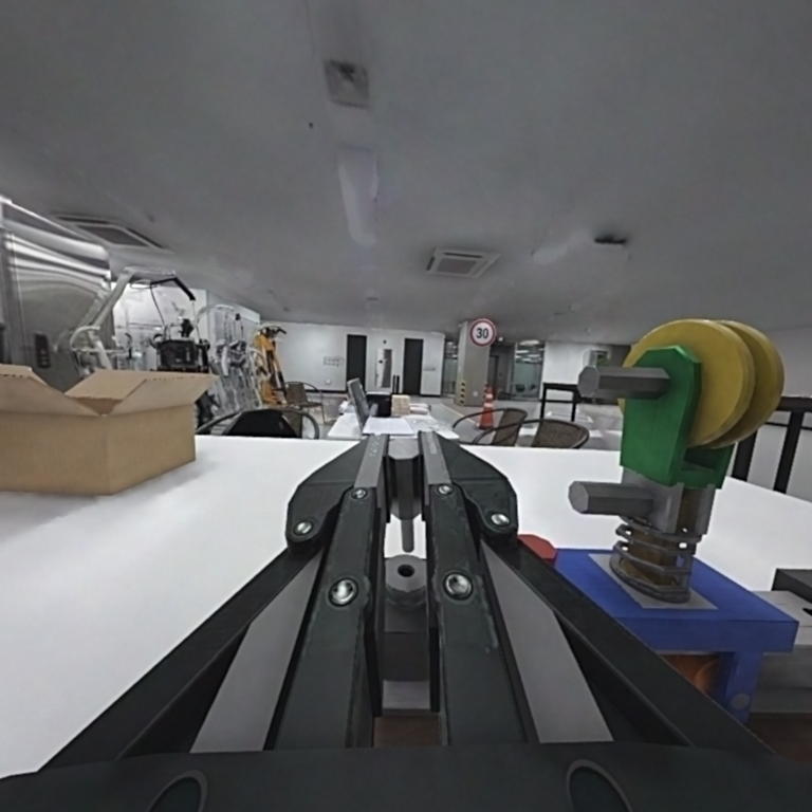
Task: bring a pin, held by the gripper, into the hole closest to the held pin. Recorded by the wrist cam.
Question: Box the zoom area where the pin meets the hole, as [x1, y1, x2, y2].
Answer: [340, 460, 490, 610]
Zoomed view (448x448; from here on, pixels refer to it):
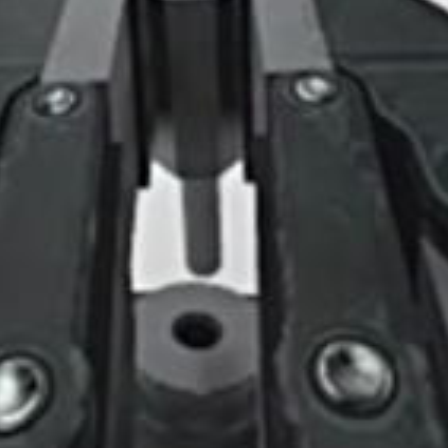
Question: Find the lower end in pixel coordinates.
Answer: [204, 264]
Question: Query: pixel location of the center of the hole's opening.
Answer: [197, 330]
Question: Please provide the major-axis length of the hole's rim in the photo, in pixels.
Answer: 45
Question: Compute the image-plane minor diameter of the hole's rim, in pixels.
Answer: 33
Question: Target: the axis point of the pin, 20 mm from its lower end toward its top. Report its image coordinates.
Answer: [199, 171]
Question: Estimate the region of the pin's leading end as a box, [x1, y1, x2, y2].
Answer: [184, 247, 223, 282]
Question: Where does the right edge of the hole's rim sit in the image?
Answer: [220, 332]
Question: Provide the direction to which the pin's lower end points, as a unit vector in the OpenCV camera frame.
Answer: [0.04, 0.91, 0.42]
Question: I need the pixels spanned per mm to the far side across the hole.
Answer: 4.6
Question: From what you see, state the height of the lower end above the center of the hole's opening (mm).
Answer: 13.4
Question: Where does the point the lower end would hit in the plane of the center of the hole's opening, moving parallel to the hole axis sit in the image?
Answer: [199, 343]
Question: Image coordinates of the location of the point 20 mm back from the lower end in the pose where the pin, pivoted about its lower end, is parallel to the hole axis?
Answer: [210, 143]
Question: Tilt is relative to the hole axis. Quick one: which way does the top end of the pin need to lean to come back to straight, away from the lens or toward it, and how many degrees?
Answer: Away from the lens, 18°
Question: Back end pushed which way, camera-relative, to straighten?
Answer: Away from the camera.
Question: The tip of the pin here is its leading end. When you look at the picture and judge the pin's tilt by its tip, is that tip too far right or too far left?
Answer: The tip is too far right.
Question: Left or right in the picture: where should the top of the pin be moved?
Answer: Right
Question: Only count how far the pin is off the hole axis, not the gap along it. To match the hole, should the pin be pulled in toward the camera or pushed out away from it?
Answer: Pushed out
